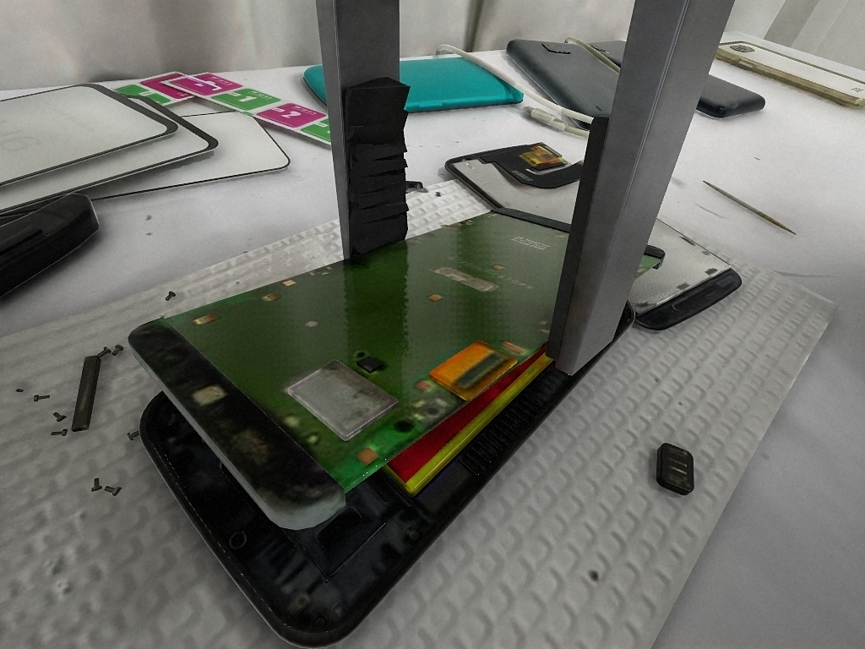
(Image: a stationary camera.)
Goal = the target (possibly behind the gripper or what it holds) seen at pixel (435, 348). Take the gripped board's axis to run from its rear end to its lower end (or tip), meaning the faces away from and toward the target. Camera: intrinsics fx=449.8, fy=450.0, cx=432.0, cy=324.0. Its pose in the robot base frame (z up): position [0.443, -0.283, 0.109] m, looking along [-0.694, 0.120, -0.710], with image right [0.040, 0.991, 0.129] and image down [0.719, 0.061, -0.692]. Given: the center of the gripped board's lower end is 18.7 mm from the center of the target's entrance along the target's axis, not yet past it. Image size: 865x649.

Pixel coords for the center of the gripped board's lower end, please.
[451, 296]
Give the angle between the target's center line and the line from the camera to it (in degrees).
42°
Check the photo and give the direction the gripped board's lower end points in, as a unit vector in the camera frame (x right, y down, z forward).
[-0.03, 0.86, 0.51]
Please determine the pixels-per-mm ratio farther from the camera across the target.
2.6
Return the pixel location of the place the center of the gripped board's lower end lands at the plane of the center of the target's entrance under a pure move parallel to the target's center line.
[441, 343]
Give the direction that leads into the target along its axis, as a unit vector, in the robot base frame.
[0.00, 0.00, -1.00]
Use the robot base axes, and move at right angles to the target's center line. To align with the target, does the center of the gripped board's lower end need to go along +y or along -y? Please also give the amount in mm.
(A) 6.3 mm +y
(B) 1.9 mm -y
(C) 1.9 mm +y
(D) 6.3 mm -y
B
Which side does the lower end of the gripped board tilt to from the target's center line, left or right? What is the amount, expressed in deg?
right, 8°
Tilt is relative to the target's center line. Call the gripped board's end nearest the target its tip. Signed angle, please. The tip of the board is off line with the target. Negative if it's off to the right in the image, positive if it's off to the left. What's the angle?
-8°
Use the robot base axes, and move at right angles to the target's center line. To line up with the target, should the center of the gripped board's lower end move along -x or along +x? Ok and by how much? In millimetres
+x, 2.1 mm
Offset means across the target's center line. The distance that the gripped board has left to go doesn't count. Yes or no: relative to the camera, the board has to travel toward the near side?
Yes
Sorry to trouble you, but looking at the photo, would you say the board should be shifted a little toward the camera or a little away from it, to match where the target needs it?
toward
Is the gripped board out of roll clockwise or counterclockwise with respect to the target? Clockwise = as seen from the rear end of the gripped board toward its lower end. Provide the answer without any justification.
clockwise
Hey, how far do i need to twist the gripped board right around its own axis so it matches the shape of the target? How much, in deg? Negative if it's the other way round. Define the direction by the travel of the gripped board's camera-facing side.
2
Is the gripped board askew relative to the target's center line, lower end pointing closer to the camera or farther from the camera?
closer
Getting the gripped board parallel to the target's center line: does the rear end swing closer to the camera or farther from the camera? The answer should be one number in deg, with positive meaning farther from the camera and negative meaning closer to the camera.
-14
